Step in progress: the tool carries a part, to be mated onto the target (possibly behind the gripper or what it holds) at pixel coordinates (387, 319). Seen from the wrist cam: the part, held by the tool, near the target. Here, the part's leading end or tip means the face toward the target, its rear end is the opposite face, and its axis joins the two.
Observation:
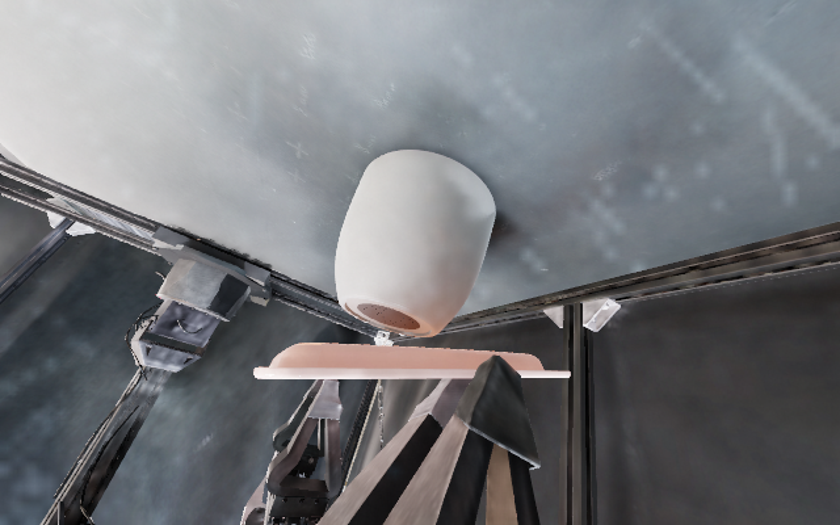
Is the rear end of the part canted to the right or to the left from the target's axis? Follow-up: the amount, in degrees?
15.6° right
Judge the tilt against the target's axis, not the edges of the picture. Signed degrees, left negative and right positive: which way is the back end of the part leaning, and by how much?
+15.6°
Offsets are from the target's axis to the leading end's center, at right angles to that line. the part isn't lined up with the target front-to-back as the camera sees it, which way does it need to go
forward, toward the camera
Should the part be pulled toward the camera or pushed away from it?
pulled
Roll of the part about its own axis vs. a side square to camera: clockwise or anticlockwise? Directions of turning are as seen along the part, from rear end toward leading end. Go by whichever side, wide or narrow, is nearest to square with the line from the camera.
Clockwise
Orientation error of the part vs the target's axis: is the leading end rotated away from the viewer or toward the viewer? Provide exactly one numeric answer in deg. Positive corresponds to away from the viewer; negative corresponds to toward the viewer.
-4.0
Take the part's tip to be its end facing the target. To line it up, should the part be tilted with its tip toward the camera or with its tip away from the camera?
Tilt it 4.0° with its tip away from the camera.
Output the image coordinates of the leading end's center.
(376, 356)
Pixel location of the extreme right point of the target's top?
(436, 335)
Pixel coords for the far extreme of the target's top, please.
(384, 330)
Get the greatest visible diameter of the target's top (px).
104
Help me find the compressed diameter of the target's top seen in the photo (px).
26
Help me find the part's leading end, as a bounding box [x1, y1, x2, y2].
[273, 339, 553, 360]
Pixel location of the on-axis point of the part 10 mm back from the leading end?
(375, 370)
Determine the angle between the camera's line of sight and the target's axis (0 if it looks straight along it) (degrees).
76.2
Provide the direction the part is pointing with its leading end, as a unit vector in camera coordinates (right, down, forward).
[0.01, -0.93, 0.37]
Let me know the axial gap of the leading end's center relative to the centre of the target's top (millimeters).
24.4
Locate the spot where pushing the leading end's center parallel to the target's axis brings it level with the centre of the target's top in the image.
(387, 324)
